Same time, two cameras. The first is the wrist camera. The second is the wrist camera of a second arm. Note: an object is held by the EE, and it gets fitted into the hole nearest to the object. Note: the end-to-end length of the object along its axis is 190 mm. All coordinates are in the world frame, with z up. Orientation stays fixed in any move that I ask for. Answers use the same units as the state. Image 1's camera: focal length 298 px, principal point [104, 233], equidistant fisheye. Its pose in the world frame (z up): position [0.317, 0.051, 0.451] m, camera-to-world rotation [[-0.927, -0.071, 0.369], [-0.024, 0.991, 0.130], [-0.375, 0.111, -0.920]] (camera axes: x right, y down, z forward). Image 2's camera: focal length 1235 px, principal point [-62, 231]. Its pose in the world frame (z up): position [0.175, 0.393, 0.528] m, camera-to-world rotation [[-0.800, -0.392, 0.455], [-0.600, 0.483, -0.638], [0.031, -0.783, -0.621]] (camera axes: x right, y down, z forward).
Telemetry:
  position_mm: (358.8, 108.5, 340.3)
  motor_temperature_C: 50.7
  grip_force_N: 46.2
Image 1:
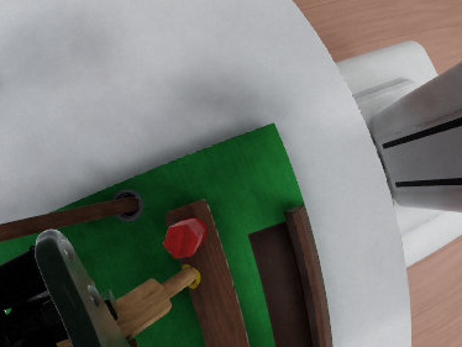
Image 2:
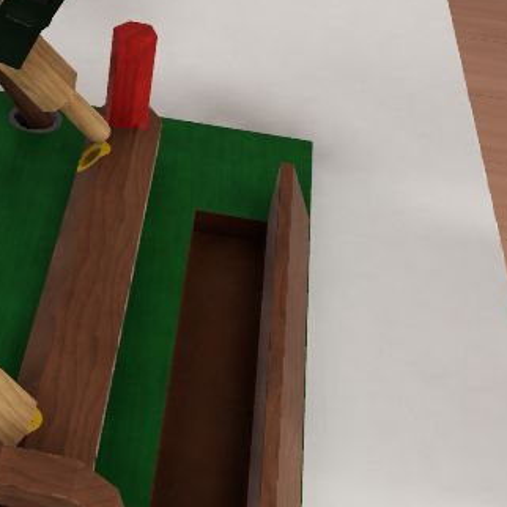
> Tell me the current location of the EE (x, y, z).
(358.8, 108.5, 340.3)
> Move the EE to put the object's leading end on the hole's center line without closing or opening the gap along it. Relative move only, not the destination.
(3.2, 4.6, -5.1)
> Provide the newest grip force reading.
46.2 N
